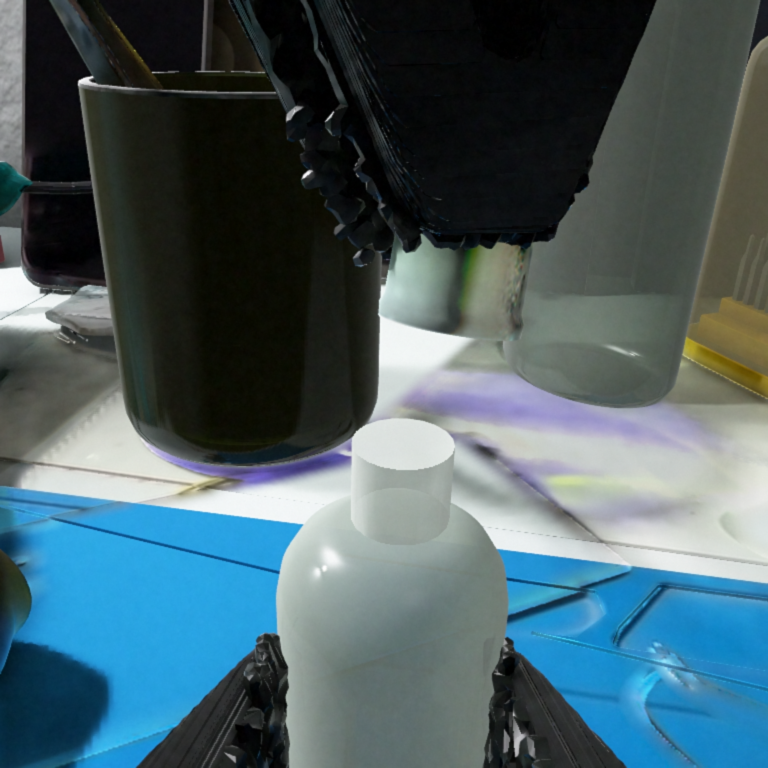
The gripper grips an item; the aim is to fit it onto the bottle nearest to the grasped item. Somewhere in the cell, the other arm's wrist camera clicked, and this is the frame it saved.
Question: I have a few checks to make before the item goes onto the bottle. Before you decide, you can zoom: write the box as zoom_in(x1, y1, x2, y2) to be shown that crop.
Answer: zoom_in(240, 230, 590, 580)
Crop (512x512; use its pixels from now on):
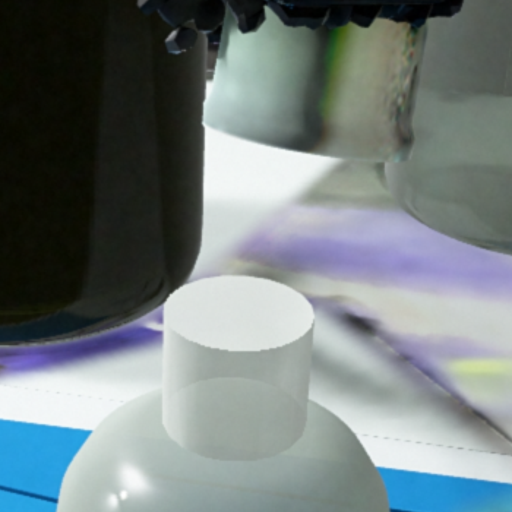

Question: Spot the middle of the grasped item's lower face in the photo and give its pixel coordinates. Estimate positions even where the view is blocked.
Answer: [306, 139]

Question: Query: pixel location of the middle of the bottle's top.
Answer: [238, 310]

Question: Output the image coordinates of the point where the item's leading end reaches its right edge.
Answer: [412, 156]

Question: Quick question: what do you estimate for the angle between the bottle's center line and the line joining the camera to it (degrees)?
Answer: 60 degrees

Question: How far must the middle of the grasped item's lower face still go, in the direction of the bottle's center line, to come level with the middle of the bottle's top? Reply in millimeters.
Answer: 12.0 mm

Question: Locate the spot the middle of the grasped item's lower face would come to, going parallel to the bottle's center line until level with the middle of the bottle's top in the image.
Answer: [296, 290]

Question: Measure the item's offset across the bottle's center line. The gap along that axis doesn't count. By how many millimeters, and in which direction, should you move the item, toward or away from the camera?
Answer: 3.5 mm toward the camera

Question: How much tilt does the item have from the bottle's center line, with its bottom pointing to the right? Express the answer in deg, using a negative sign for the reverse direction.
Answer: -6

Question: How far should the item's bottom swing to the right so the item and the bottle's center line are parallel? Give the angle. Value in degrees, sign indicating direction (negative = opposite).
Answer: 6

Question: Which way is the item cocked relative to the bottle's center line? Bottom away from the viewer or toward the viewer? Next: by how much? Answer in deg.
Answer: Toward, 14 degrees

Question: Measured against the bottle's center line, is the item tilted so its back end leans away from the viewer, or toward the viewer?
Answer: Away

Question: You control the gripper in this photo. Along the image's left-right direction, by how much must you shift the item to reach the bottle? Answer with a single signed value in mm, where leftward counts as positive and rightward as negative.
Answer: +4.1 mm

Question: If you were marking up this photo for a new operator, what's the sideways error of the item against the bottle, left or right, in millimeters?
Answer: Right, 4.1 mm
